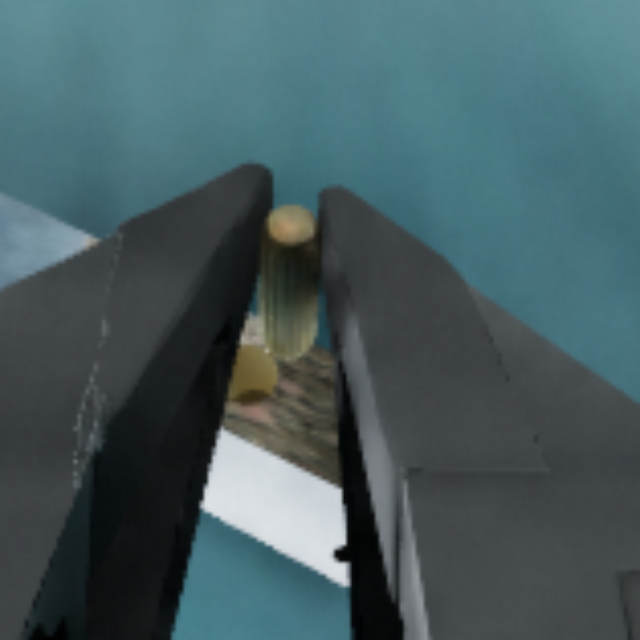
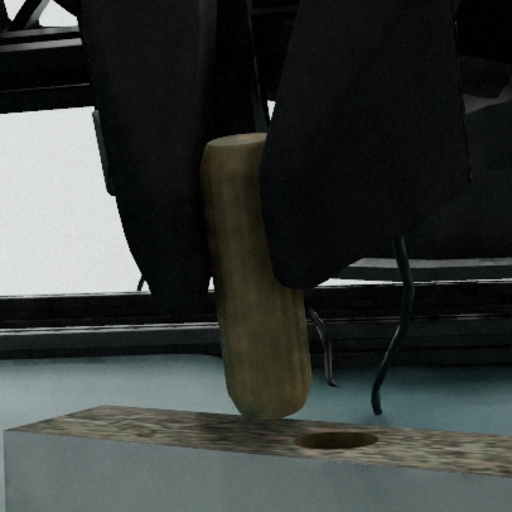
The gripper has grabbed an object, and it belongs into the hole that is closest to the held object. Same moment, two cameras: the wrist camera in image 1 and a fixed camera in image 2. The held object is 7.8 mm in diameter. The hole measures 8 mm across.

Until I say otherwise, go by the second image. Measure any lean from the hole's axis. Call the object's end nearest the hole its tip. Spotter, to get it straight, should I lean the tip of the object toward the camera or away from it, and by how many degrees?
Toward the camera, 11°

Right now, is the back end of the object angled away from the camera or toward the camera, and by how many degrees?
Toward the camera, 11 degrees

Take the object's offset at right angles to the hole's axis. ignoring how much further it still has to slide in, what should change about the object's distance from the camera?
make it farther

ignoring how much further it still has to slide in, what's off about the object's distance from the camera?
it's too close

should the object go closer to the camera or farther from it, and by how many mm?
farther from the camera, 3 mm

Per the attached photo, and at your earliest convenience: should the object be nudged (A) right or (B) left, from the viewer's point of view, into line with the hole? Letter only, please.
A

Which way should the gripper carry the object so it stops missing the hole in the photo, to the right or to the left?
It should carry it to the right.

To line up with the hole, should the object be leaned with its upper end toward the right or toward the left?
Its upper end should be leaned toward the right.
